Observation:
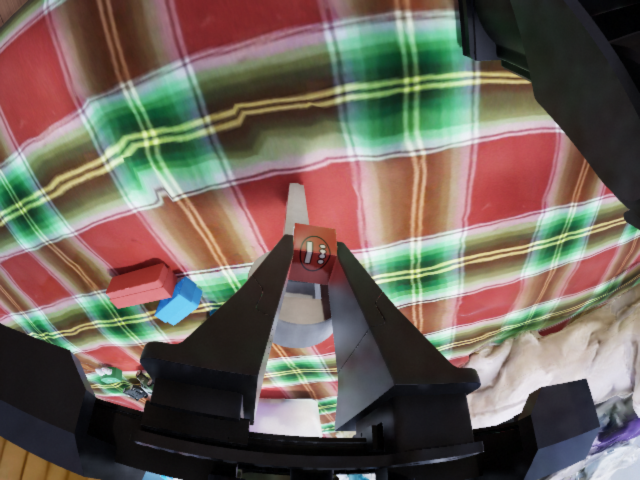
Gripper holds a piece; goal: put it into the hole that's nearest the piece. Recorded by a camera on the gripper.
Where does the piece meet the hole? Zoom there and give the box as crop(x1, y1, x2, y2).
crop(260, 220, 360, 320)
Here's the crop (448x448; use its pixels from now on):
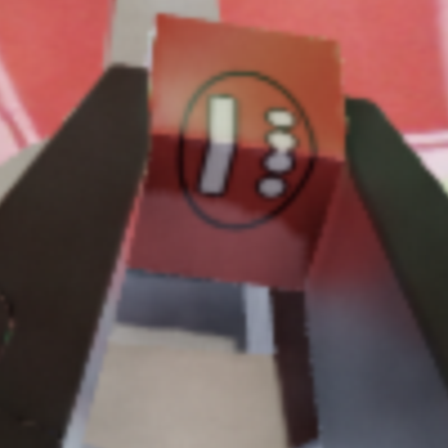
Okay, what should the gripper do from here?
Roll the piece 3.5° counterclockwise, as seen from its back end. Move the piece 2.3 mm left and 4.1 mm towards the camera. Then guide it straight in.
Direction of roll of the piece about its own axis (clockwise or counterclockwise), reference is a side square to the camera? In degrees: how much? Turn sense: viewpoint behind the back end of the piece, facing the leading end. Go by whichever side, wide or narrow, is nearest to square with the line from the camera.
8.9° counterclockwise
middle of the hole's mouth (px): (175, 276)
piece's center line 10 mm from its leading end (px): (233, 142)
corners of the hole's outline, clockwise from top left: (83, 201), (262, 218), (274, 355), (79, 339)
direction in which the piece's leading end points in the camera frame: [-0.20, 0.75, 0.63]
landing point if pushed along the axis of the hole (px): (205, 252)
